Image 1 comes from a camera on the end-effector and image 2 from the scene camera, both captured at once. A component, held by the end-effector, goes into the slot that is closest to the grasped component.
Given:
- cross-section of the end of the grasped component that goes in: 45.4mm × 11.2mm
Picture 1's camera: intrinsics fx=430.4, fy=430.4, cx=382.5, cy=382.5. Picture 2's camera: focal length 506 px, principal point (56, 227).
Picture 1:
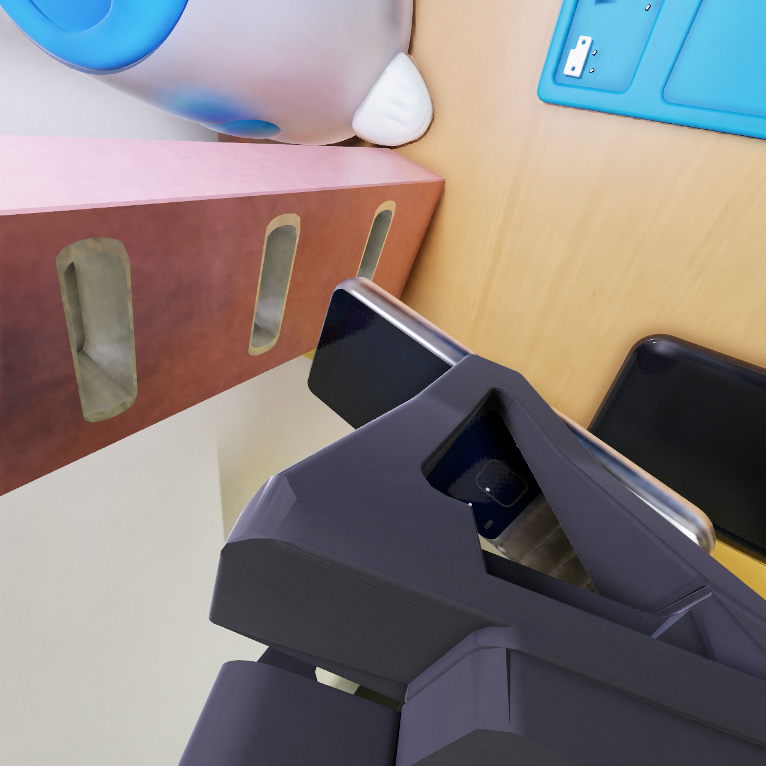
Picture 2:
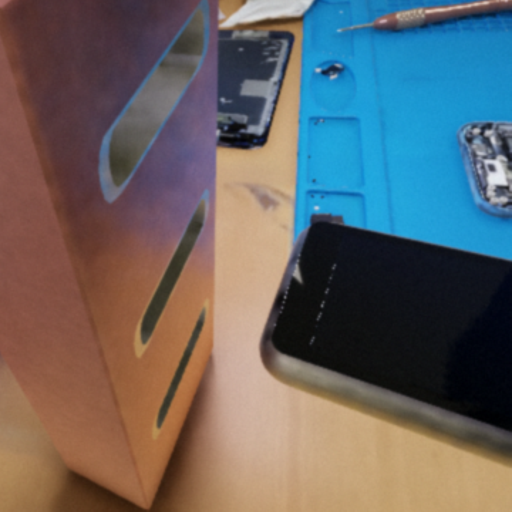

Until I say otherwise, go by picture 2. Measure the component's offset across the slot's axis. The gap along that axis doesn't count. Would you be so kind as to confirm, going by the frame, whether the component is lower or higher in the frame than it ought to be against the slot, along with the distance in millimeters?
Higher, 1.8 mm
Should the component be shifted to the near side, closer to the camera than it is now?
No
